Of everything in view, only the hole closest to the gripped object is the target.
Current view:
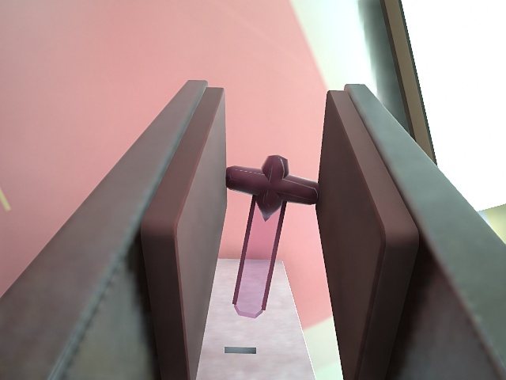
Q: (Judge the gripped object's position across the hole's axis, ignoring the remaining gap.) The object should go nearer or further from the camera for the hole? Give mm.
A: Further, 10 mm.
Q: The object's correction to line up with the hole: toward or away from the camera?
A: Away
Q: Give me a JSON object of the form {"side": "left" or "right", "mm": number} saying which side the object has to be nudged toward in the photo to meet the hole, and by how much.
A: {"side": "left", "mm": 1}
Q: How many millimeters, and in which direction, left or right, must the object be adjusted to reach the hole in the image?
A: 1 mm, left
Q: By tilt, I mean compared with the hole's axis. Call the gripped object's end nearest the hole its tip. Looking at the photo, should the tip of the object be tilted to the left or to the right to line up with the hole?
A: To the right.
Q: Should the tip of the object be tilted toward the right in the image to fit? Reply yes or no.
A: yes
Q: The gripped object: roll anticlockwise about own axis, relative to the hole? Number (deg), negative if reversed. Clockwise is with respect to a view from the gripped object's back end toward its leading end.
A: -4
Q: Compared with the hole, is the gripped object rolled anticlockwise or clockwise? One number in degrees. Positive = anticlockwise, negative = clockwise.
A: -4
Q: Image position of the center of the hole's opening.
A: (240, 350)
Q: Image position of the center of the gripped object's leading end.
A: (247, 314)
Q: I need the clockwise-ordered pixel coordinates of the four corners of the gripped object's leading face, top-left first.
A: (233, 309), (261, 315), (261, 319), (232, 314)
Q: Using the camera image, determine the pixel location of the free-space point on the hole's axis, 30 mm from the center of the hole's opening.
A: (243, 214)
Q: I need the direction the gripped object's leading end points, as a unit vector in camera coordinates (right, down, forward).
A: [-0.18, 0.97, 0.14]
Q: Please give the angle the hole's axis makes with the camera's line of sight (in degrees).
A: 63
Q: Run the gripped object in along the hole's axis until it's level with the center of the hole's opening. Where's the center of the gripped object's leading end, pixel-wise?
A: (245, 375)
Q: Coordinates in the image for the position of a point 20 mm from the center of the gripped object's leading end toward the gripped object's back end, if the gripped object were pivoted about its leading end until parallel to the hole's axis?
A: (249, 211)
